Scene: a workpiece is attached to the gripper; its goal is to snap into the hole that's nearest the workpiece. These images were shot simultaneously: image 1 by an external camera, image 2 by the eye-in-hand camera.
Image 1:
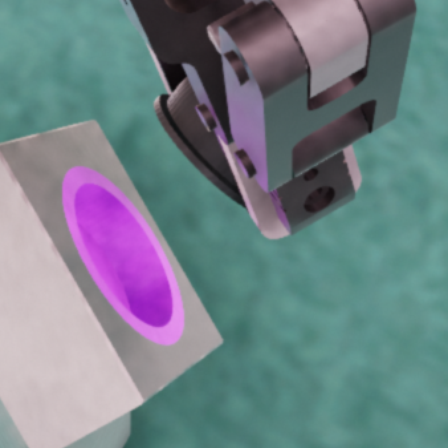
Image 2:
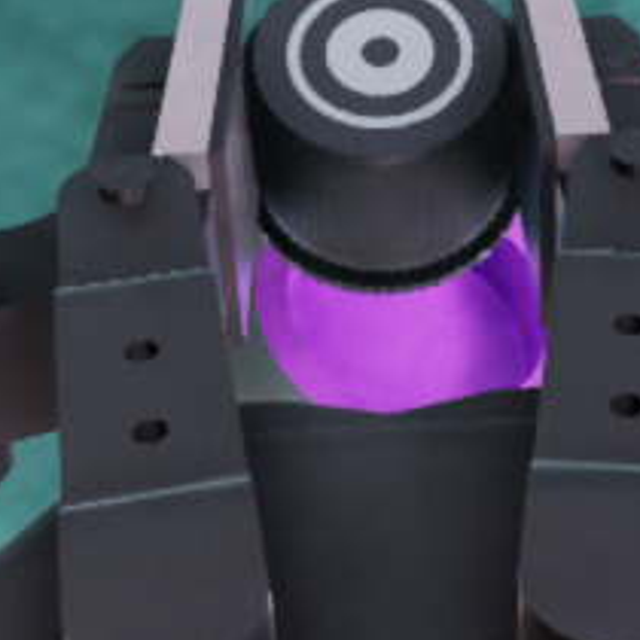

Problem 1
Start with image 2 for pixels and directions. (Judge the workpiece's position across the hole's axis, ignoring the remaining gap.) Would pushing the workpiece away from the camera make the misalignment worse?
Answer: No
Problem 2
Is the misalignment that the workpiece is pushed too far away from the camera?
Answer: No
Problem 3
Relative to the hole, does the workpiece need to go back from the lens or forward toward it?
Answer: Back from the lens, 3 mm.
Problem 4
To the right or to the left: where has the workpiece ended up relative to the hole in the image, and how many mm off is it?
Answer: To the left, 9 mm
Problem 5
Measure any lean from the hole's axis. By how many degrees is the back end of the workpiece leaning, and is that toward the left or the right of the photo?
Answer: 11°, toward the left.
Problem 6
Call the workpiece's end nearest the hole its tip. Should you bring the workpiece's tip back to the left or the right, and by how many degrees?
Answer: The left, 11°
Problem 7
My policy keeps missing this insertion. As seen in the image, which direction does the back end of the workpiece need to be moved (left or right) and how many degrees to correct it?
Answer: Right, 11 degrees
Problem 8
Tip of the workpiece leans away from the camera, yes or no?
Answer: Yes
